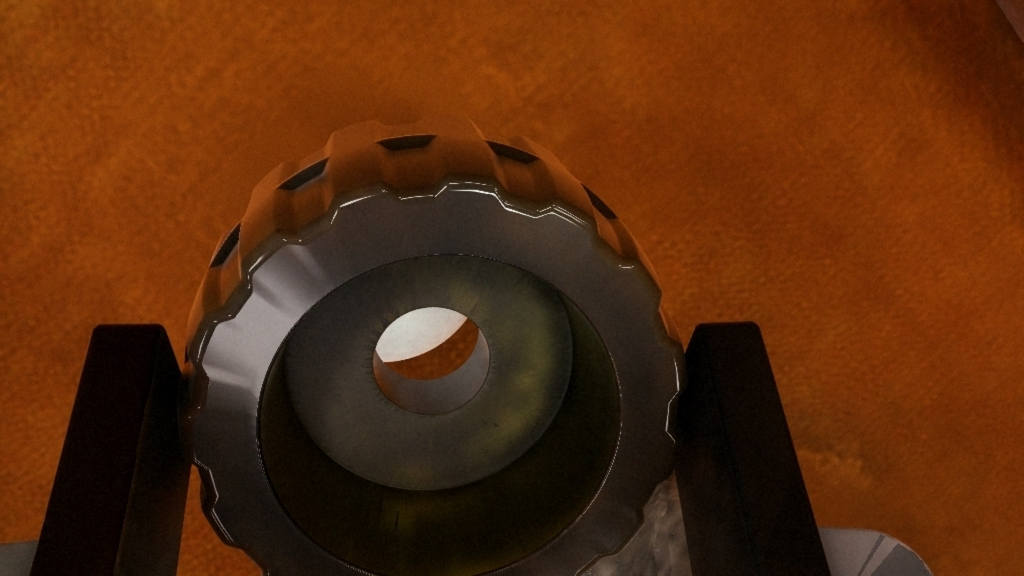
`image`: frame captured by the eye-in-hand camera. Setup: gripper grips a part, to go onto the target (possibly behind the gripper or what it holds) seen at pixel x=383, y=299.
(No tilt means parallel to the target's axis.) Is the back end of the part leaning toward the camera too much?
Yes
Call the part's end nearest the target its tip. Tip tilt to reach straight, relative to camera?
5° toward the camera.
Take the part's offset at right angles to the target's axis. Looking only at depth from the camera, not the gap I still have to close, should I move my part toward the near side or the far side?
Toward the far side.
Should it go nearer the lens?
No
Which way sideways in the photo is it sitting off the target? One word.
right
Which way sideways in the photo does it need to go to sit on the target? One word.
left
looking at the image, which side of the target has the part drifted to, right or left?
right
